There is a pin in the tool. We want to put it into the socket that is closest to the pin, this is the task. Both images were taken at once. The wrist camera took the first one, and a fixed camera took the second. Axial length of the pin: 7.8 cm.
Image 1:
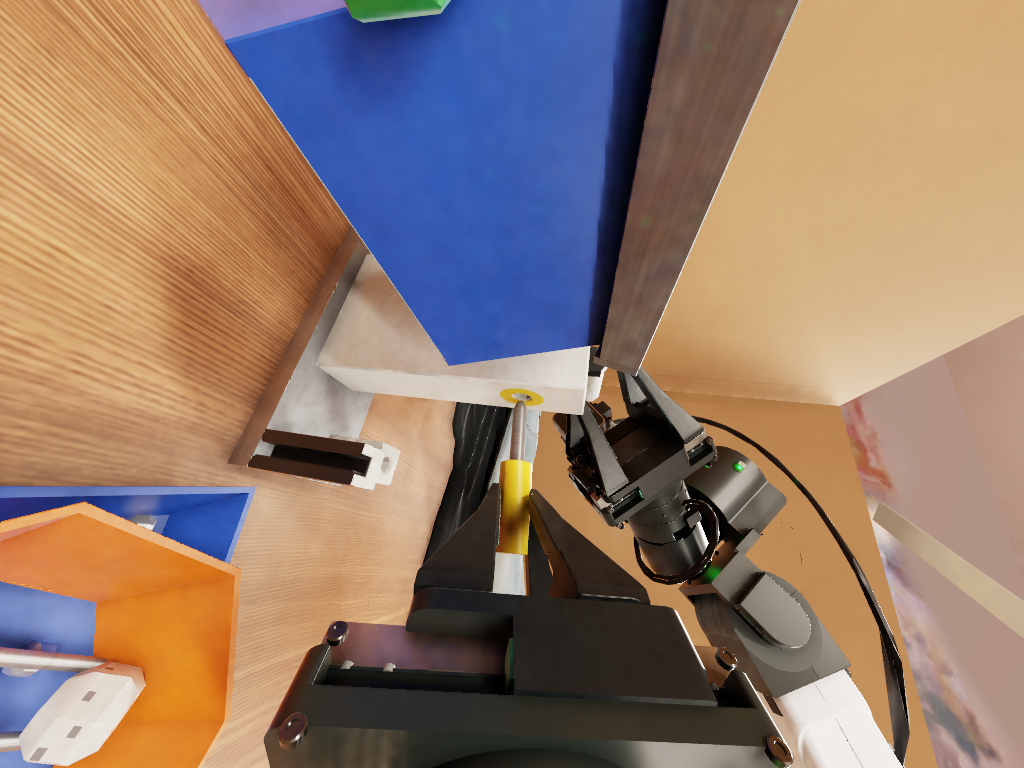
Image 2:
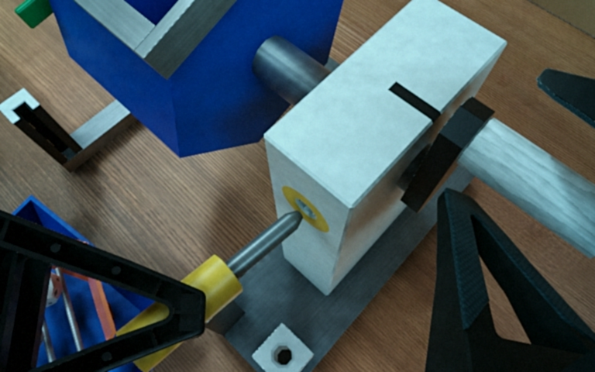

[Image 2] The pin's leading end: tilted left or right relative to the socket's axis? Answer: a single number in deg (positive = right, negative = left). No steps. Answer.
6
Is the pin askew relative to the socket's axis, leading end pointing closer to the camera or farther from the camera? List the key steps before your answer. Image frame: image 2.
If it were straight, the pin would be seen about 75° from end-on
It's seen about 71° from end-on
Its rear end leans 75 - 71 = 4° closer to the camera, so its leading end points farther from the camera
Final answer: Farther
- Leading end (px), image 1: [520, 401]
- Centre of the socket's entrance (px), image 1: [521, 397]
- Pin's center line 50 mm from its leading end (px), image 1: [514, 491]
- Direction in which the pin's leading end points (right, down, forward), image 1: [0.07, -0.87, 0.48]
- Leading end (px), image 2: [300, 214]
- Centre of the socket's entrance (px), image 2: [305, 209]
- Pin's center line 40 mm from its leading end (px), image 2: [220, 279]
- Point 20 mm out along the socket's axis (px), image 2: [270, 244]
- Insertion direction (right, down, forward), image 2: [0.67, -0.68, 0.29]
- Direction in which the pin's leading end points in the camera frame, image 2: [0.73, -0.58, 0.36]
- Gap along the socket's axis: 2.9 mm
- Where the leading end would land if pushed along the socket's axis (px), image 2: [304, 209]
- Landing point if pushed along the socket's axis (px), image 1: [521, 397]
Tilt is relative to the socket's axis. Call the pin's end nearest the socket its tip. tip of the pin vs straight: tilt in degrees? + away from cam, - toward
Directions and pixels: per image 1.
+6°
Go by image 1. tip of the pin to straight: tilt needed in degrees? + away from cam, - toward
-6°
